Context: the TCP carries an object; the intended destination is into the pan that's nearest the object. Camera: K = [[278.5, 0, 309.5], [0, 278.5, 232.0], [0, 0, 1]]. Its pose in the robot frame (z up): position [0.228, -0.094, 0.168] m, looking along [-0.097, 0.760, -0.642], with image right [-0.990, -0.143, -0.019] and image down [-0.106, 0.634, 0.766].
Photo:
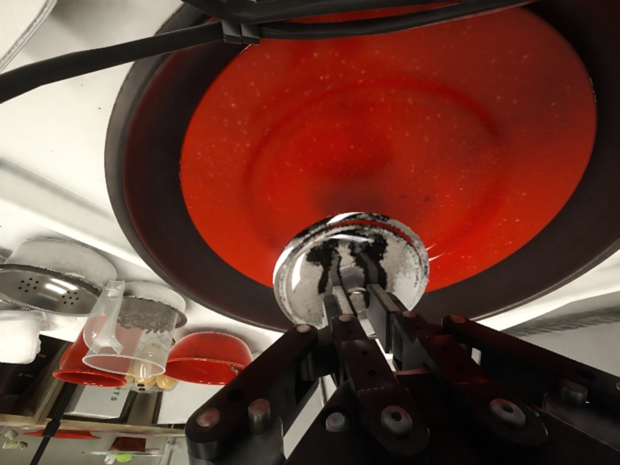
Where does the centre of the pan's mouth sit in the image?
(368, 259)

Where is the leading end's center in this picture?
(351, 282)

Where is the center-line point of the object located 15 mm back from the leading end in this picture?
(356, 298)

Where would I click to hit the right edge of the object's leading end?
(428, 268)

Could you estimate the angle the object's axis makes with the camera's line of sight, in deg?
40 degrees

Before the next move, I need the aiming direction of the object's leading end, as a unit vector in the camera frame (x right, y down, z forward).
[-0.06, -0.47, 0.88]

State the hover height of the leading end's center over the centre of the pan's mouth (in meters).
0.0187 m

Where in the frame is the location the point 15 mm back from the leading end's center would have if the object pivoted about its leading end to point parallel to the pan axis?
(353, 304)

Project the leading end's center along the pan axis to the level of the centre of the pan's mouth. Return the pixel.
(349, 257)

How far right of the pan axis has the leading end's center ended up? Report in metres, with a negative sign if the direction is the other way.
-0.0125

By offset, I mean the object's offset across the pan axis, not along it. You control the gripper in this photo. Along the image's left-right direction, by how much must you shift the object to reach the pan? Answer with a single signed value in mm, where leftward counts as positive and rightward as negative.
-12.5 mm

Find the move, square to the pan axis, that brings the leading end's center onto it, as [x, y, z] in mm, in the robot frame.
[-13.1, -0.4, 0.0]

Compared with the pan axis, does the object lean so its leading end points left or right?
left

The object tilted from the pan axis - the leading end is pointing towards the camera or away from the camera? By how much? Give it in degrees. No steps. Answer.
away, 21 degrees

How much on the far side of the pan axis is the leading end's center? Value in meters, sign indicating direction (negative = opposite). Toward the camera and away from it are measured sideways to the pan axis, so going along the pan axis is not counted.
-0.0039

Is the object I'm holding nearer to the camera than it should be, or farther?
It's nearer than it should be.

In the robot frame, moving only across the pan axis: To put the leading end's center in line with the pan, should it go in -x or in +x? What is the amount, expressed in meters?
-x, 0.0131 m

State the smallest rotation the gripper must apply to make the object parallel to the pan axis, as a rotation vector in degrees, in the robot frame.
[-23, 1, 0]
